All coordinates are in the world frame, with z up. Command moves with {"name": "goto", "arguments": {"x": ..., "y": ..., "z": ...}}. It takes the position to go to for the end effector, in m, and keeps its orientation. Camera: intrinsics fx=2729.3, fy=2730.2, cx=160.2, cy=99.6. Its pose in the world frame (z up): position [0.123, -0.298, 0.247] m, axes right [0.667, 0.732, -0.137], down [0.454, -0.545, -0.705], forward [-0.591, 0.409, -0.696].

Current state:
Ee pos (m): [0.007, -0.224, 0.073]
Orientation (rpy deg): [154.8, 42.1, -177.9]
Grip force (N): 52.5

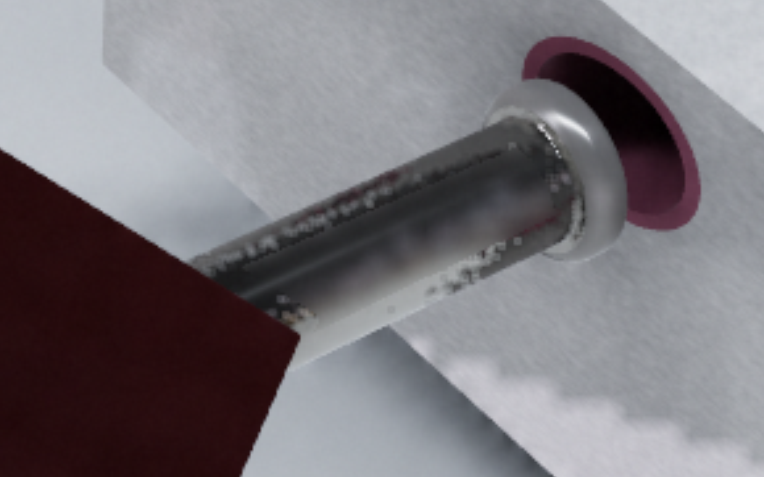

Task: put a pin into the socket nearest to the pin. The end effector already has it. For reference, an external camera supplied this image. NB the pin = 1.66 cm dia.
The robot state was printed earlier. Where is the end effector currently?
[0.007, -0.224, 0.073]

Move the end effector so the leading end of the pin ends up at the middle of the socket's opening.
{"name": "goto", "arguments": {"x": 0.007, "y": -0.219, "z": 0.073}}
